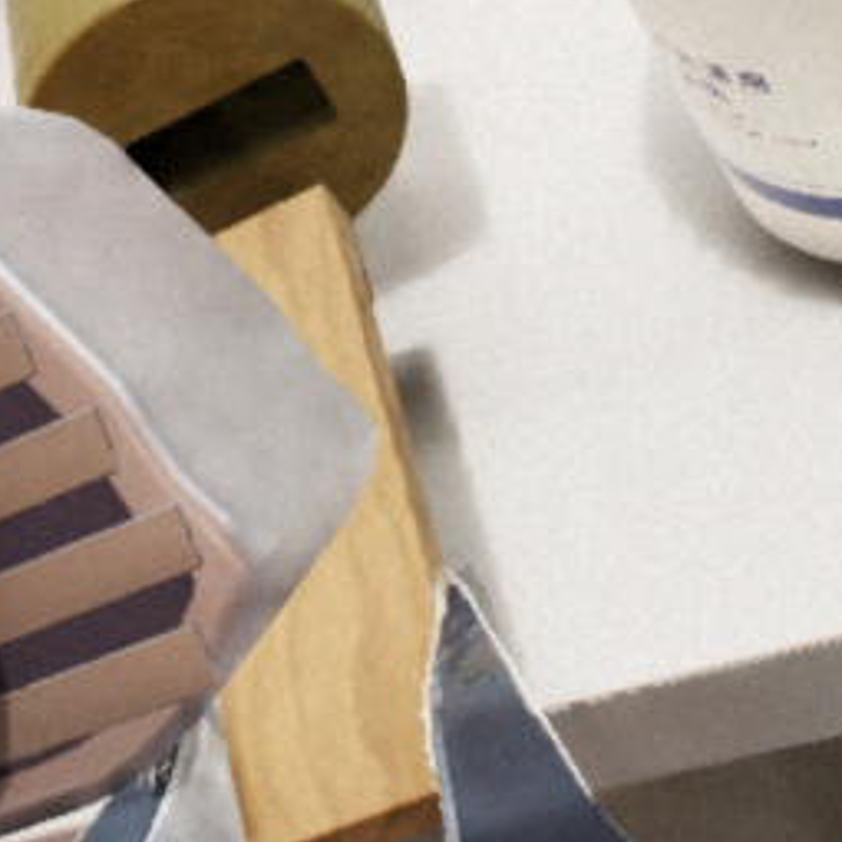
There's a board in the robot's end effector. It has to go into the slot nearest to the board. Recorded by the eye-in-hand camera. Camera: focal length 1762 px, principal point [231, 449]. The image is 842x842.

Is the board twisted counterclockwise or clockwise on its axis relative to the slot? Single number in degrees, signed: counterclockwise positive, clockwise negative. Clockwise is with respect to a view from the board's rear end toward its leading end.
+1.0

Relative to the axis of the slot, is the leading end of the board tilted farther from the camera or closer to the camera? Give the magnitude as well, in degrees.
closer, 3.7°

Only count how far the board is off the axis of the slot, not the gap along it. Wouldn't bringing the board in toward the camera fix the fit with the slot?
Yes

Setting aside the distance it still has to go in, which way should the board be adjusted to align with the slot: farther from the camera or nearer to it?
Nearer

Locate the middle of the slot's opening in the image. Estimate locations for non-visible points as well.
[217, 141]

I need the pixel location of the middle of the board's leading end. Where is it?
[243, 243]

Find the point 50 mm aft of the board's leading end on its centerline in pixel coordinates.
[319, 578]

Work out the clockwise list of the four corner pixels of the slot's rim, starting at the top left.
[92, 163], [301, 55], [342, 119], [138, 220]

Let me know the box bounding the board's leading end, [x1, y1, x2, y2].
[137, 179, 349, 303]

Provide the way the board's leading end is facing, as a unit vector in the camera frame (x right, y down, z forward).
[-0.16, -0.79, 0.59]

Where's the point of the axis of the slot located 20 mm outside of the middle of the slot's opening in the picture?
[240, 249]

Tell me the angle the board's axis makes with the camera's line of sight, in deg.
47.7°

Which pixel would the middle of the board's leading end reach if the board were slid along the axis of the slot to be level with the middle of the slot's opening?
[228, 177]

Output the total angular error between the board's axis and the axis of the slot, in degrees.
3.7°
